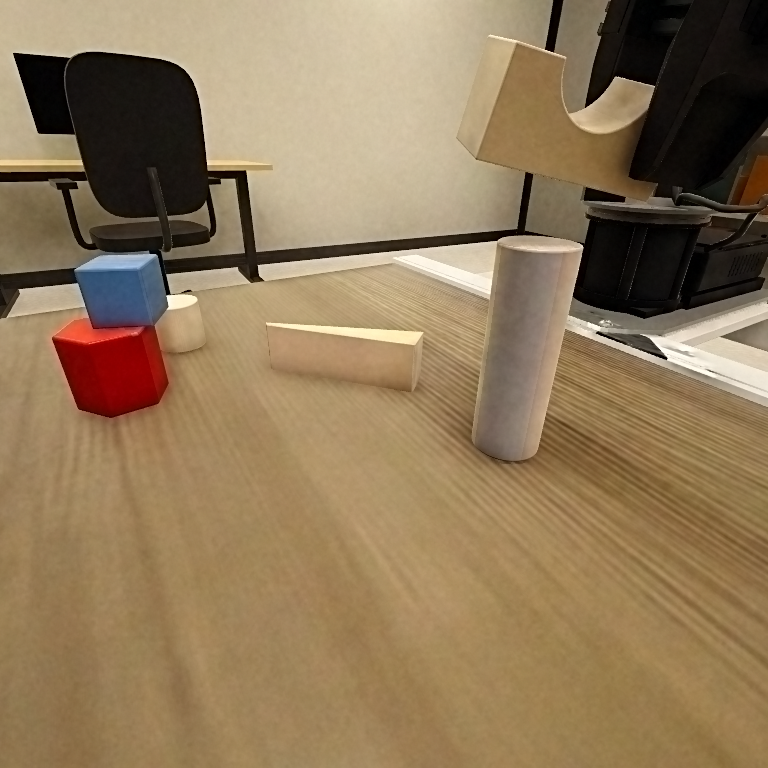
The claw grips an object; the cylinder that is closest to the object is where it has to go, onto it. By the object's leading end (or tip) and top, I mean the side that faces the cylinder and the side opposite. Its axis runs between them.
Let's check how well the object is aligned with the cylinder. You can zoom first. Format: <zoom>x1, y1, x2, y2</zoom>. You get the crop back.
<zoom>380, 10, 680, 310</zoom>
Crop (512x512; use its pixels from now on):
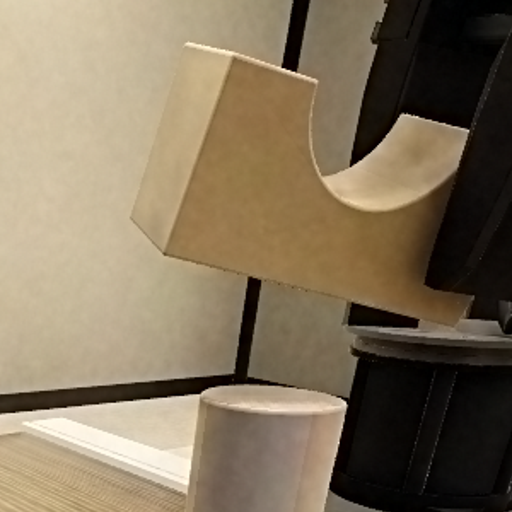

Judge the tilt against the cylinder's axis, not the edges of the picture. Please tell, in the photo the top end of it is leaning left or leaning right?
right

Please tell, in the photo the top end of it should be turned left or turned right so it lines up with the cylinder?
left

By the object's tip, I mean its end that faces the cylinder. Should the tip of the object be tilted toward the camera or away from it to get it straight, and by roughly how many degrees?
Toward the camera, 6.5°

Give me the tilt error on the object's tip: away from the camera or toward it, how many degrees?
Away from the camera, 6.5°

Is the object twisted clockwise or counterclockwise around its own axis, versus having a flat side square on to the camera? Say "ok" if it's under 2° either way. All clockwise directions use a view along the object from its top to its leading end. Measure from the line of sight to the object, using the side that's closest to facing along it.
counterclockwise
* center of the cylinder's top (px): (272, 395)
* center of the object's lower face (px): (288, 272)
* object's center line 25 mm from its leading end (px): (352, 125)
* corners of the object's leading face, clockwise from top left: (128, 218), (386, 284), (456, 329), (163, 255)
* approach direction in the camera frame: [-0.02, 0.88, 0.48]
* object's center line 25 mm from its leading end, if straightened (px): (314, 121)
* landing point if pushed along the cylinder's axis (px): (266, 392)
